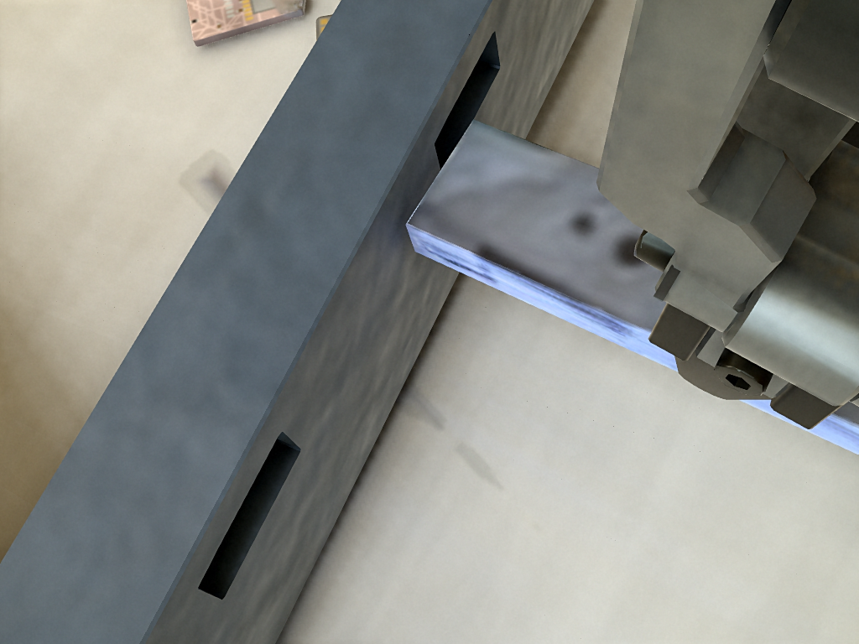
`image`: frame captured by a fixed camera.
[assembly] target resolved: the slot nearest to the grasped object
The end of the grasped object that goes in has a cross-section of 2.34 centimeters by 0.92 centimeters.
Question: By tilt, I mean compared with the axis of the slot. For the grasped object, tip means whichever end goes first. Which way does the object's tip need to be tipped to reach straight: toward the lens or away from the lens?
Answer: Toward the lens, by 6°.
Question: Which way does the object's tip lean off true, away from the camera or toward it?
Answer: Away
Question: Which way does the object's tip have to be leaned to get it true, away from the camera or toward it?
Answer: Toward
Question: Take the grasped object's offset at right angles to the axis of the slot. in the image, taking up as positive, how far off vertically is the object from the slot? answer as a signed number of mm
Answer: -14.1 mm
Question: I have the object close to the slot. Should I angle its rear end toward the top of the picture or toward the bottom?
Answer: Top
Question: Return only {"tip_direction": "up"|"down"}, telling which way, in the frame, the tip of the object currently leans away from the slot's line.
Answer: {"tip_direction": "up"}
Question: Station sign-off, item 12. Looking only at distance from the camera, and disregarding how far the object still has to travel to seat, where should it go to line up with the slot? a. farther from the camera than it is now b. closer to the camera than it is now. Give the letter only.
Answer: a
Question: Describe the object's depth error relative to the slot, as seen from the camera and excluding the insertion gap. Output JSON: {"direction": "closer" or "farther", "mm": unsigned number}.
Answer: {"direction": "closer", "mm": 6.9}
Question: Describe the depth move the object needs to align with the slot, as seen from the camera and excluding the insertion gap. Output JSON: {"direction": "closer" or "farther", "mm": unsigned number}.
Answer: {"direction": "farther", "mm": 6.9}
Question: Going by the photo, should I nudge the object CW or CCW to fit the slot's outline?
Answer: Nudge it 2° CCW.
